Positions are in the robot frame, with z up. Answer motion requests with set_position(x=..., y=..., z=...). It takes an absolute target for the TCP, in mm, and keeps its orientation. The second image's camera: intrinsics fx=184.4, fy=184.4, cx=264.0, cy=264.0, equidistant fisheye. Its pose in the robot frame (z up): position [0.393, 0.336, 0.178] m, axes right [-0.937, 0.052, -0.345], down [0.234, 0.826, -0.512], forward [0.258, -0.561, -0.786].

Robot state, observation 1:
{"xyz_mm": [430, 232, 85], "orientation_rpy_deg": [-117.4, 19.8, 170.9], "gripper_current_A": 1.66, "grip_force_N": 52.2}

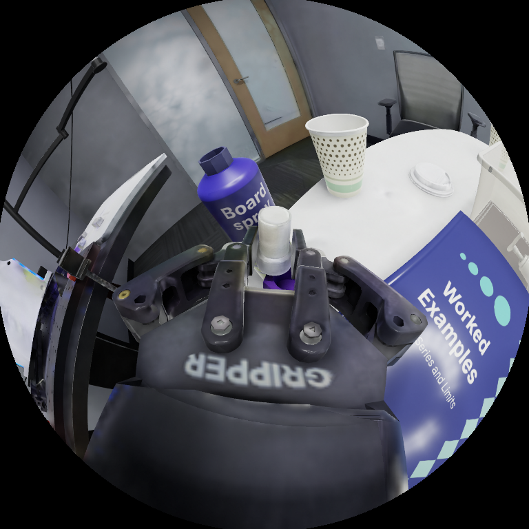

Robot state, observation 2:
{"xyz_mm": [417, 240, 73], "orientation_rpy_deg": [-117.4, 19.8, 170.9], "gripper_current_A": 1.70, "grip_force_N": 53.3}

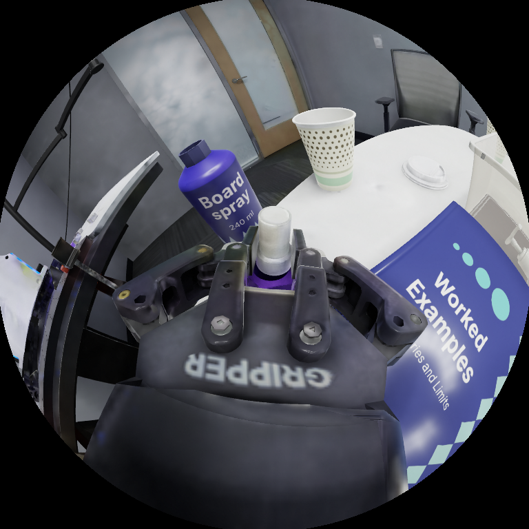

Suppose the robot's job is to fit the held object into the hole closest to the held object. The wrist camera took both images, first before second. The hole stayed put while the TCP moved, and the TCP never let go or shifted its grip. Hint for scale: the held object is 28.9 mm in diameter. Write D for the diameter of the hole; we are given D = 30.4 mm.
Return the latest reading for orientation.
[-117.4, 19.8, 170.9]
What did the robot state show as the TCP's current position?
[417, 240, 73]
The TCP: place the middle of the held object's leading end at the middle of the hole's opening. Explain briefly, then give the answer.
Now at [417, 240, 73]
Move by [3, 3, -1]
x: 417 + 3 = 420
y: 240 + 3 = 243
z: 73 - 1 = 72
Answer: set_position(x=420, y=243, z=72)
